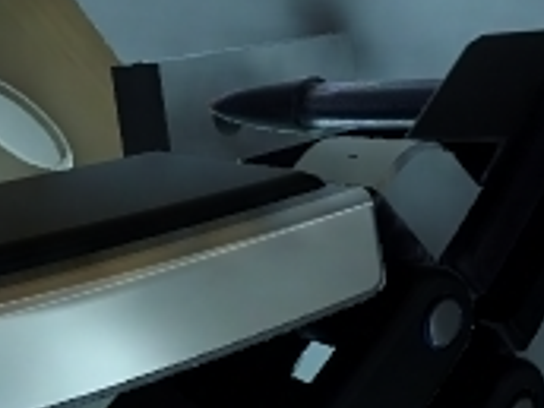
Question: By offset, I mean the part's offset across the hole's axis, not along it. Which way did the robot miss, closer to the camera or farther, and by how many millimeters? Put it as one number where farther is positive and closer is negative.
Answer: -7.7 mm
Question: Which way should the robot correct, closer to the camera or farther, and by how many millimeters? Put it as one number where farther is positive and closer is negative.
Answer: +7.7 mm
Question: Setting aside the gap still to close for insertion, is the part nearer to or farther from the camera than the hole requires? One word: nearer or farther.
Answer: nearer
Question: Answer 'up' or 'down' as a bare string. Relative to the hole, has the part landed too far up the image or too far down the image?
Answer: up
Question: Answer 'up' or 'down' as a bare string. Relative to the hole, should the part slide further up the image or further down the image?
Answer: down
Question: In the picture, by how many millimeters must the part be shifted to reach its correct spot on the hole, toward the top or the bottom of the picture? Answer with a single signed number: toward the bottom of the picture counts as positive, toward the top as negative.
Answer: +2.0 mm
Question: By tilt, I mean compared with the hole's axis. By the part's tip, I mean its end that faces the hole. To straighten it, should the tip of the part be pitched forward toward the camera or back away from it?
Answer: The tip should be pitched forward toward the camera.
